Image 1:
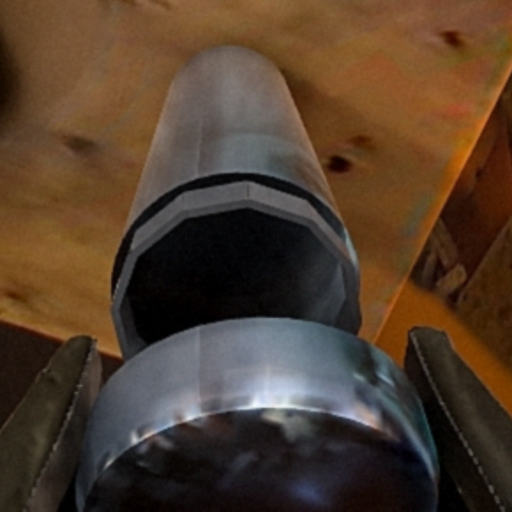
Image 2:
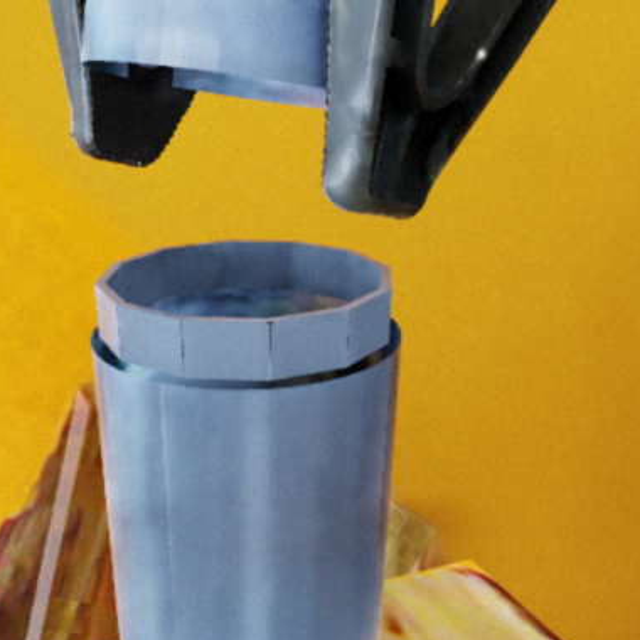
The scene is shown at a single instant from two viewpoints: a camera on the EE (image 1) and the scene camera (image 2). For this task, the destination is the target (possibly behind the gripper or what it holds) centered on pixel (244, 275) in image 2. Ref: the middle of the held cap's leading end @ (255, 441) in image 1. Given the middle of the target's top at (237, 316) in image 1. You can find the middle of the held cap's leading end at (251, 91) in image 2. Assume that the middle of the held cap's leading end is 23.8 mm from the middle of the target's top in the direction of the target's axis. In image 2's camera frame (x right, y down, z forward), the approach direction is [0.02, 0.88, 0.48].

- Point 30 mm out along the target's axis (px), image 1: (243, 457)
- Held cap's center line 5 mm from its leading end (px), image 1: (257, 478)
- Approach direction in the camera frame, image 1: [-0.04, -0.24, 0.97]
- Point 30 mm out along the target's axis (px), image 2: (241, 40)
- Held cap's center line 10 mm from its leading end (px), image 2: (263, 8)
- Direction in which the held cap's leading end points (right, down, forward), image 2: [-0.14, 0.93, 0.34]
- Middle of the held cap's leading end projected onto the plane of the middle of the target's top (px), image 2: (253, 267)
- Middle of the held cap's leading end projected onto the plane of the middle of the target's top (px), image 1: (248, 334)
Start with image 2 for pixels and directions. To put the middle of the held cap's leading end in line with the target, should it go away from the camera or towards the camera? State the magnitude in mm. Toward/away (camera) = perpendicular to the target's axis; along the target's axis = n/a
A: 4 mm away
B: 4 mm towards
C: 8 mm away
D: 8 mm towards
B
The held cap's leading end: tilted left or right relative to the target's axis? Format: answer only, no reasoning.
Left
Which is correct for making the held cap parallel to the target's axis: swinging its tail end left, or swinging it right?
Left
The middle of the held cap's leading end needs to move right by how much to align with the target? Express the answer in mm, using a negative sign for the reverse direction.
-1
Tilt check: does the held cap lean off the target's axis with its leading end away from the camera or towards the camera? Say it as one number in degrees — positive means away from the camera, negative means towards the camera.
-9
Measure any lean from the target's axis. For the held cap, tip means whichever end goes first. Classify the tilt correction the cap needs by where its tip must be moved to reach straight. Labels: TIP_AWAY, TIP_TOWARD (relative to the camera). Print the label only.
TIP_AWAY
